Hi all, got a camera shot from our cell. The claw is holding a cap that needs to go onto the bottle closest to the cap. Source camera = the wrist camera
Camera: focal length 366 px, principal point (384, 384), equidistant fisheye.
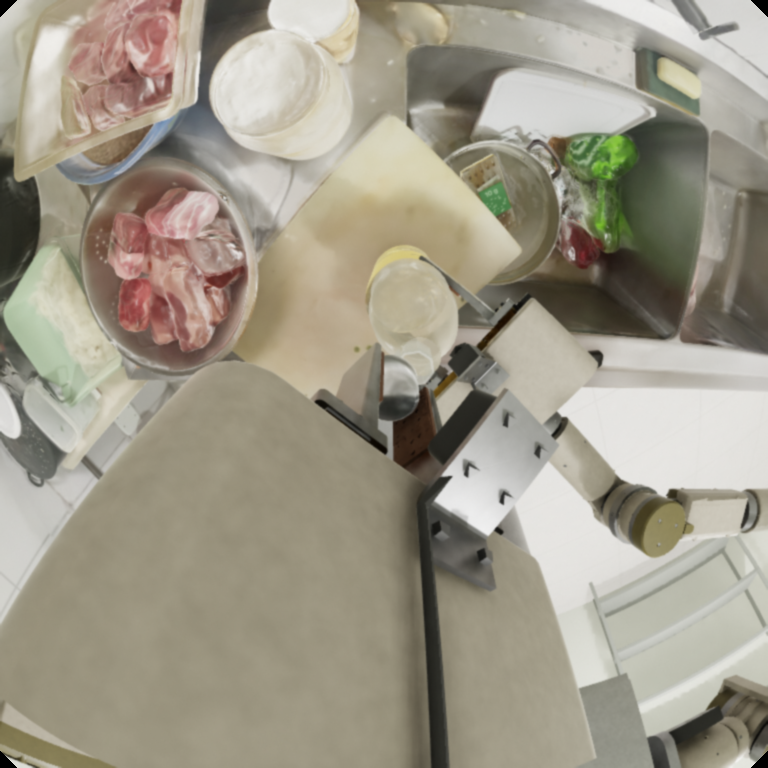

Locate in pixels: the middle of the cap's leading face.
(389, 379)
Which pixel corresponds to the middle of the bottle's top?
(414, 369)
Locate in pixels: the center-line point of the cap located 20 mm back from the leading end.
(389, 399)
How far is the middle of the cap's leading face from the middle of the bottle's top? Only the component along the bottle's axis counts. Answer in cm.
2.2 cm
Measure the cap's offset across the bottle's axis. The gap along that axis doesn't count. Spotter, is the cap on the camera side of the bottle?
Yes
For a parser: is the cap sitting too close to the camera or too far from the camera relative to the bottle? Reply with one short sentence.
It is too close to the camera.
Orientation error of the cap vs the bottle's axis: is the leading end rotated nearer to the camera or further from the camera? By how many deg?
0 degrees
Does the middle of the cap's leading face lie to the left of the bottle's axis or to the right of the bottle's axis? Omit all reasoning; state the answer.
Left
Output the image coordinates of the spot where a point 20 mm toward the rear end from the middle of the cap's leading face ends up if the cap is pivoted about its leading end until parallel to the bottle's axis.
(390, 399)
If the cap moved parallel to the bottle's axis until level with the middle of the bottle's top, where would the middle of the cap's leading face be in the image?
(389, 362)
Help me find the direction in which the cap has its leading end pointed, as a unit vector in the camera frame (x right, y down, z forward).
[0.02, -0.49, 0.87]
